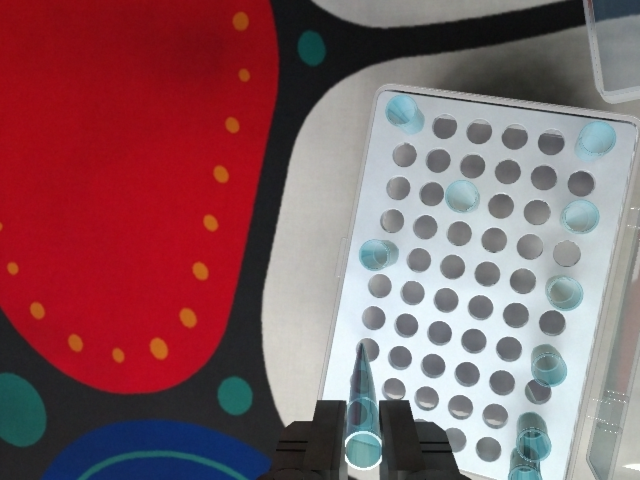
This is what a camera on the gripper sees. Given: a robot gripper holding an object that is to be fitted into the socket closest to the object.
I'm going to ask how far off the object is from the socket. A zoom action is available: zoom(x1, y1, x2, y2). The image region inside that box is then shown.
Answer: zoom(310, 290, 410, 390)
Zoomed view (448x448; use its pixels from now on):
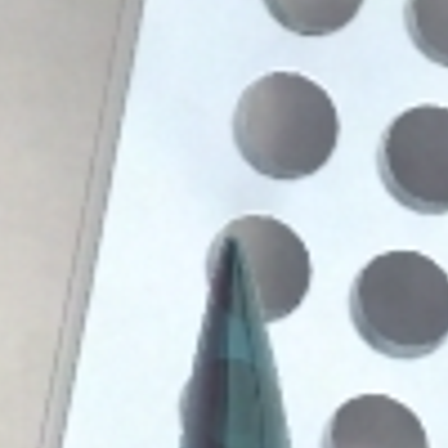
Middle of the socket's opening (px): [258, 268]
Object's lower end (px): [232, 245]
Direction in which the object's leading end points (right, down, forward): [0.06, -0.16, 0.99]
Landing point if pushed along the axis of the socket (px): [235, 243]
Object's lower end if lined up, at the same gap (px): [255, 270]

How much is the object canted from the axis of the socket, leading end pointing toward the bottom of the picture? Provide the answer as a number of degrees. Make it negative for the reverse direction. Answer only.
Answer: -8.3

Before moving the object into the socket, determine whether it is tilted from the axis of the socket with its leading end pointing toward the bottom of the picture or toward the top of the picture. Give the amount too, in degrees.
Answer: Up, 8.3°

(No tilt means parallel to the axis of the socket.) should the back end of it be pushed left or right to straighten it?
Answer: left

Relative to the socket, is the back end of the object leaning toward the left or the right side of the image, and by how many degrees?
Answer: Toward the right side, 12.4 degrees

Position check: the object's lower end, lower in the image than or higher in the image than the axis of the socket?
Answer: Higher

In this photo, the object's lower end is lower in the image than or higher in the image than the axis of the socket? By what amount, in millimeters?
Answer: Higher, 1.7 mm
